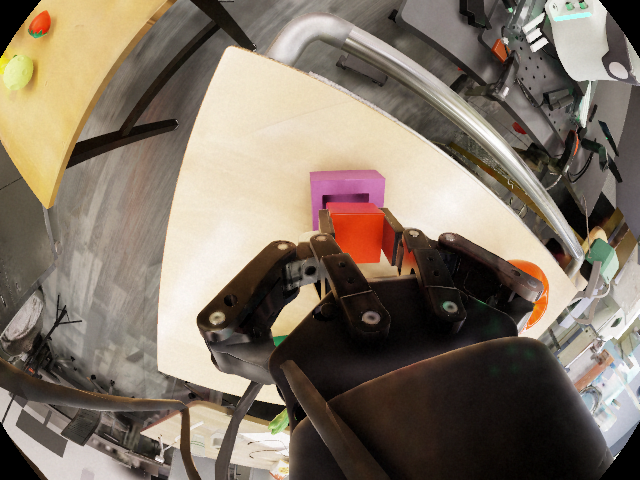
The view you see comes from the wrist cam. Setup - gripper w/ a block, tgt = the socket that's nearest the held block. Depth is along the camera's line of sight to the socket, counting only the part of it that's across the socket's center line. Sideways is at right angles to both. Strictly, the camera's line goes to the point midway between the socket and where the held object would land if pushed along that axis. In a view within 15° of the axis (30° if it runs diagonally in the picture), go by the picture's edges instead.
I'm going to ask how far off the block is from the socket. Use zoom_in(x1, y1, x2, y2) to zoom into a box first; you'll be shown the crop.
zoom_in(300, 170, 400, 270)
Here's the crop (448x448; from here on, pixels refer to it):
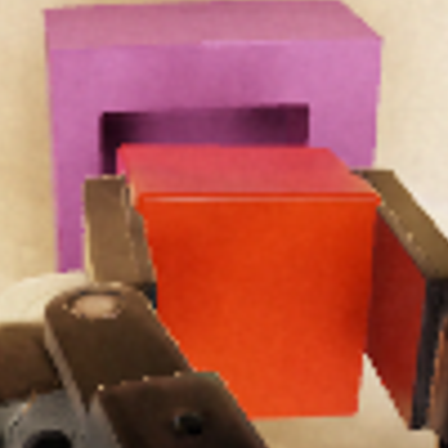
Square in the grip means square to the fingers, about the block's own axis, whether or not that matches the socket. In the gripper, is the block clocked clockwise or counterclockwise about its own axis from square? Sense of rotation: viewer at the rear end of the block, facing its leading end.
clockwise
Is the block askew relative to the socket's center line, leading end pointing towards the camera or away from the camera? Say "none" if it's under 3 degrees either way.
away
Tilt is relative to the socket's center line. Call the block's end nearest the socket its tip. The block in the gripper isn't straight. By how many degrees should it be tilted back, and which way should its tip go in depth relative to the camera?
7.5°, tip toward the camera
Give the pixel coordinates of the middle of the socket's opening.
(204, 205)
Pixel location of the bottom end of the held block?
(220, 248)
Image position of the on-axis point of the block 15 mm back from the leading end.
(238, 282)
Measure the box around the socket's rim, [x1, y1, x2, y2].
[98, 103, 310, 302]
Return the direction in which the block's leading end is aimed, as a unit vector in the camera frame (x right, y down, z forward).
[-0.07, -0.38, 0.92]
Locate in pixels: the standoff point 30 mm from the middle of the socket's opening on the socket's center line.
(241, 294)
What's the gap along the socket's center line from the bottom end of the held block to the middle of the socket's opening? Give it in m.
0.0110 m
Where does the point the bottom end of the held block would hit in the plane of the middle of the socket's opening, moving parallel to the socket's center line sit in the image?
(208, 217)
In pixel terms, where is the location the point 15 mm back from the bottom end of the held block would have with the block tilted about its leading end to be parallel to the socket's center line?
(239, 294)
